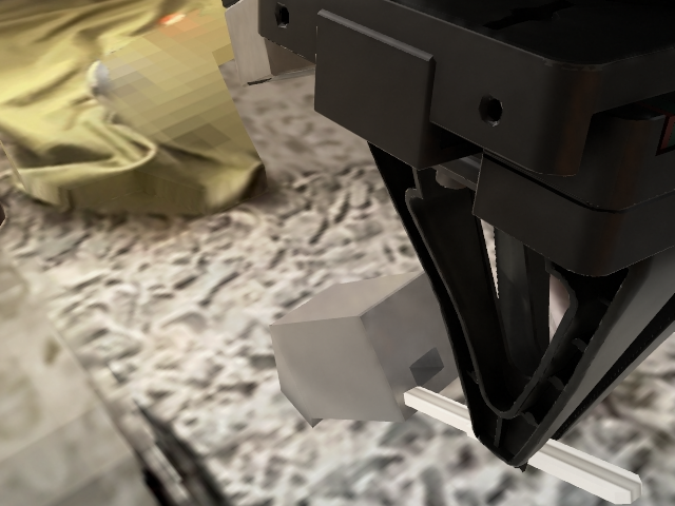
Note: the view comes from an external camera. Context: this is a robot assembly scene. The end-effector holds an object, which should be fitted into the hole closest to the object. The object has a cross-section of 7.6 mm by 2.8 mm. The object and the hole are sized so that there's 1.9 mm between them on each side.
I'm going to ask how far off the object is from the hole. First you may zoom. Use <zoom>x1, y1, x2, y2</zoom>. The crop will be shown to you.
<zoom>280, 290, 470, 480</zoom>
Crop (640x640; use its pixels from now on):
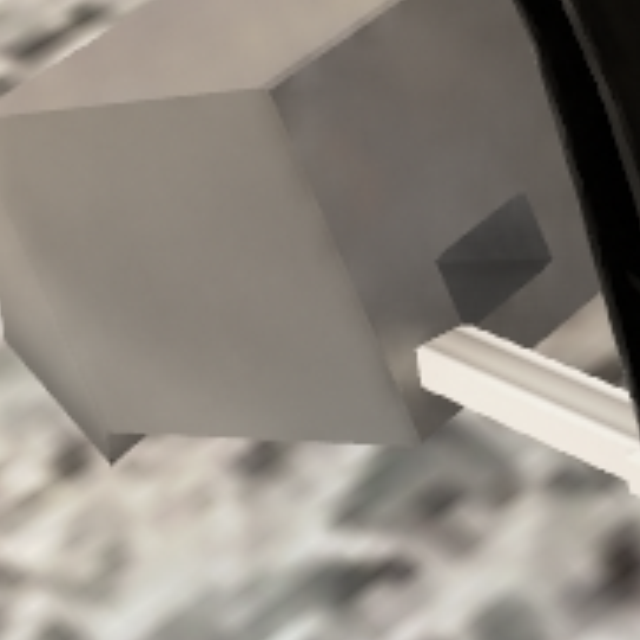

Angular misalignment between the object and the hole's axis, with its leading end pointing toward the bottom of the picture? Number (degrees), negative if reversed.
-16

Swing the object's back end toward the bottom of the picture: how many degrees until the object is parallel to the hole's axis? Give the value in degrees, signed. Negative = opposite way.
-16

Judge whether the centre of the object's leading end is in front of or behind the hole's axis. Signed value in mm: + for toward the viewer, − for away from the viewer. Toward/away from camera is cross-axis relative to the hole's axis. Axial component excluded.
8

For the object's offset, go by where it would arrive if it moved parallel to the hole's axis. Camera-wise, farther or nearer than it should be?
Nearer

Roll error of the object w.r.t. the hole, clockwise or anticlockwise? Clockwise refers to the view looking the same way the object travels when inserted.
Clockwise

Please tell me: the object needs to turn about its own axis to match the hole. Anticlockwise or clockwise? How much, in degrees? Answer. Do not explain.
7° anticlockwise

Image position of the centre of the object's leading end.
(440, 353)

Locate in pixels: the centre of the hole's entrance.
(495, 260)

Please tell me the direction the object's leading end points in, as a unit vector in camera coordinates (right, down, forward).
[-0.58, -0.15, 0.80]

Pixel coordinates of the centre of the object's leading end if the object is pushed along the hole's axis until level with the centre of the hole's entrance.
(423, 352)

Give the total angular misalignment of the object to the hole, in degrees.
16
